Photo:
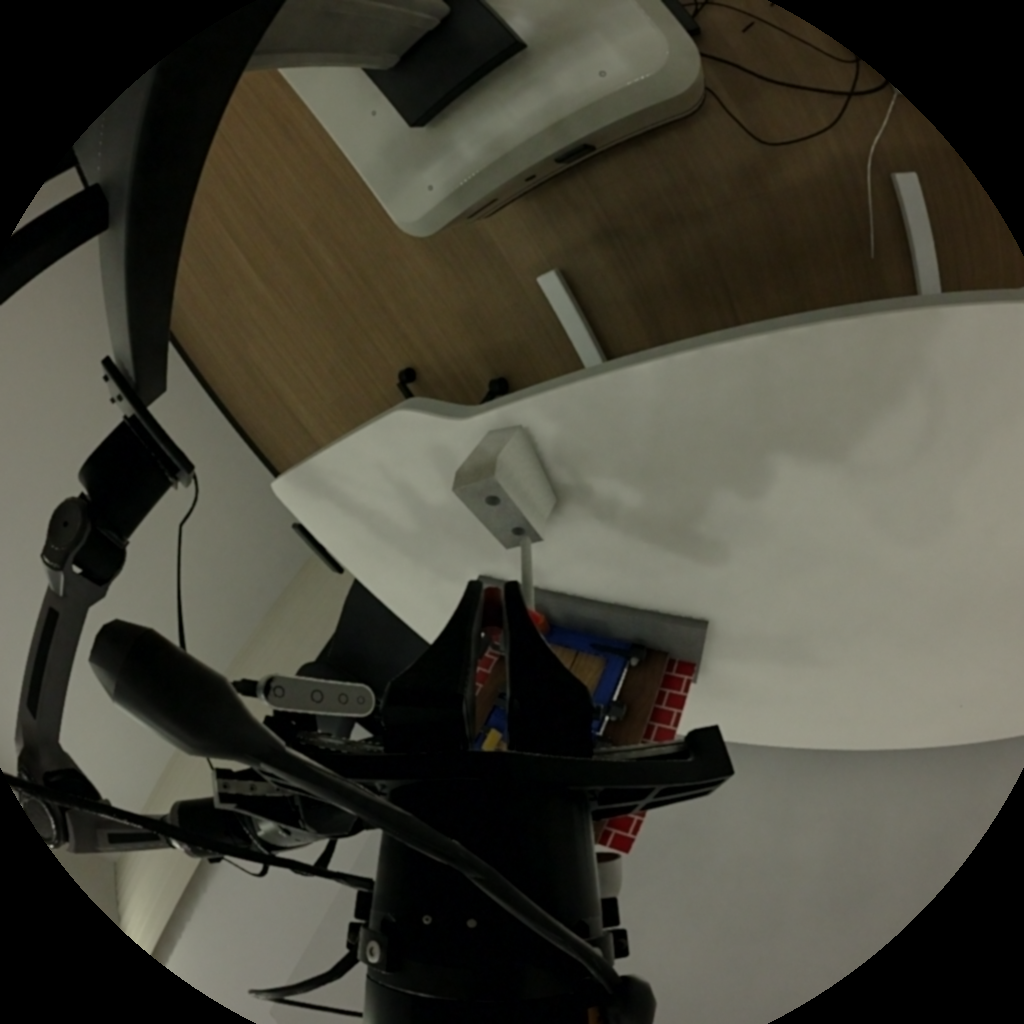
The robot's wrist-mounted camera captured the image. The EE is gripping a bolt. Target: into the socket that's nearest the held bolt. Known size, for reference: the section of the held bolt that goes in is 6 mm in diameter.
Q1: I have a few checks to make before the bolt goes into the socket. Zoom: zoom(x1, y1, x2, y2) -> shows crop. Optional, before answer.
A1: zoom(460, 480, 560, 580)
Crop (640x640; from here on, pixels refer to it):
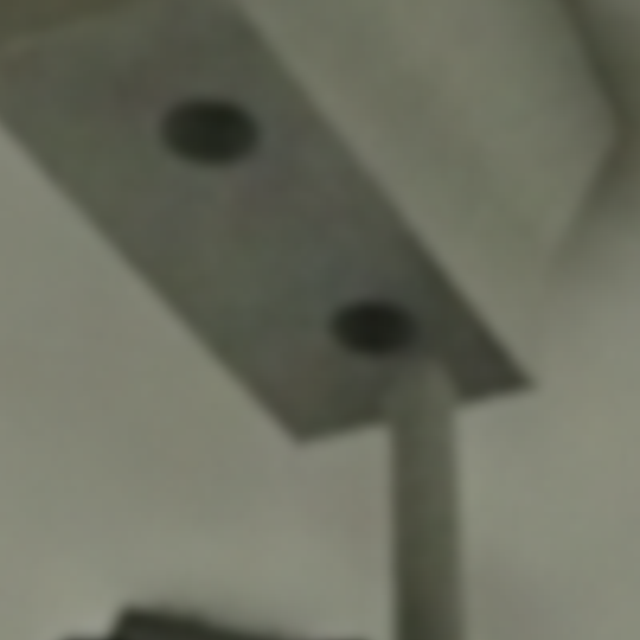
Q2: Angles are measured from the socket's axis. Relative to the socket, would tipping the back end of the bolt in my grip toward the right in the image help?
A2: No
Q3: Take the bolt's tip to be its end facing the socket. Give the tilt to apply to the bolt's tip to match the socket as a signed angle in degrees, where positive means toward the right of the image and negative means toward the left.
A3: +4°
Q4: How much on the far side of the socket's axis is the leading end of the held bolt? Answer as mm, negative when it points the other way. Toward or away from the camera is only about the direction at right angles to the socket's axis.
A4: -3.0
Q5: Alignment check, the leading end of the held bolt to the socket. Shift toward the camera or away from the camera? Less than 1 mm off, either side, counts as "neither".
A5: away
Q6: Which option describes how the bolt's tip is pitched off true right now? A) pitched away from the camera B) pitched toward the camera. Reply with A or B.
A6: A
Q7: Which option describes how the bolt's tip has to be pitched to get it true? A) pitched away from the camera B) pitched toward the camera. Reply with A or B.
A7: B
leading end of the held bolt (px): [420, 363]
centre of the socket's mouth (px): [374, 328]
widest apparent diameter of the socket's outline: 93 px
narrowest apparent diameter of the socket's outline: 54 px
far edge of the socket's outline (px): [372, 355]
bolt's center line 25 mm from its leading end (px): [428, 592]
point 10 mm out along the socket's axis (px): [367, 421]
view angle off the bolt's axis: 48°
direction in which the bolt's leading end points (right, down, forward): [0.00, -0.70, 0.72]
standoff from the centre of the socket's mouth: 5.6 mm
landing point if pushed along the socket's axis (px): [423, 311]
